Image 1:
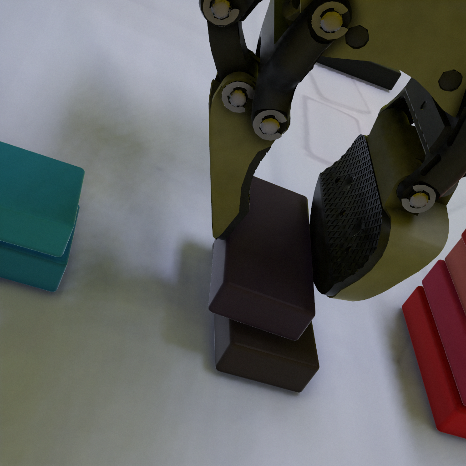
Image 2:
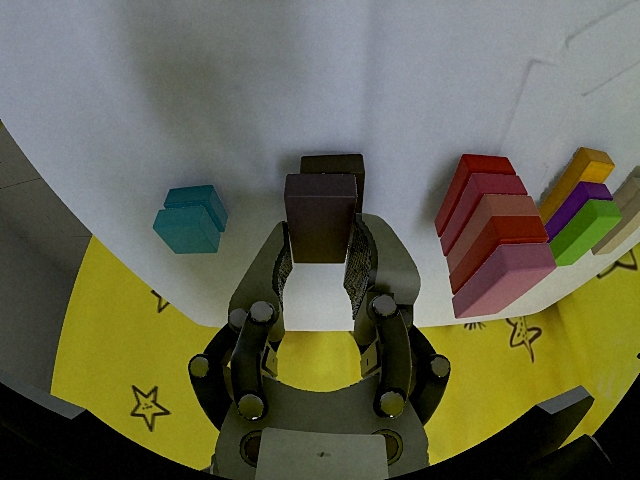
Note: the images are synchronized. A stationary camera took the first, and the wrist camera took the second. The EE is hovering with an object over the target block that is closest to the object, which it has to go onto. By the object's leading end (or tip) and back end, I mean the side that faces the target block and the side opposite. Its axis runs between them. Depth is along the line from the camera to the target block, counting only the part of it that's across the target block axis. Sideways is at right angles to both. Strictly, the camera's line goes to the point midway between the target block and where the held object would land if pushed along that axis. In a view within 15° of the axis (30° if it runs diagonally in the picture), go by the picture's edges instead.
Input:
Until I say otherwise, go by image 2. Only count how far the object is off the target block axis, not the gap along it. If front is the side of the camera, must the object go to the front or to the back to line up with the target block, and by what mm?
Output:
To the back, 4.8 mm.

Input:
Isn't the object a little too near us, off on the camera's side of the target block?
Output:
Yes

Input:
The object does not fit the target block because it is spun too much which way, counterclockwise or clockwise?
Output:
clockwise

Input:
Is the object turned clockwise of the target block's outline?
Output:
Yes.

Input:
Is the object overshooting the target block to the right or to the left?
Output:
left

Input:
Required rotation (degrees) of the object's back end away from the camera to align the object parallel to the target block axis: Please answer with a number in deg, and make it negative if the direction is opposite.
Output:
-1
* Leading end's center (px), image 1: (254, 262)
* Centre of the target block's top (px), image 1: (269, 287)
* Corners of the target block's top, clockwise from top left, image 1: (224, 217), (300, 242), (322, 370), (230, 344)
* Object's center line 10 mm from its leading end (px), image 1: (267, 240)
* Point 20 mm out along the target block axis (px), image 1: (297, 243)
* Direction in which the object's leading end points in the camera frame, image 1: [-0.40, 0.71, 0.58]
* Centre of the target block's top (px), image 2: (334, 213)
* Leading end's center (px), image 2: (319, 214)
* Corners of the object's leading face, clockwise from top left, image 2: (285, 172), (355, 173), (344, 244), (294, 244)
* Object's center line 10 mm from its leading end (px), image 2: (319, 231)
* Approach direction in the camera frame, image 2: [0.00, -0.85, 0.53]
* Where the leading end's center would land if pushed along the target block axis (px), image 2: (319, 208)
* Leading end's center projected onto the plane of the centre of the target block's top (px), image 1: (249, 271)
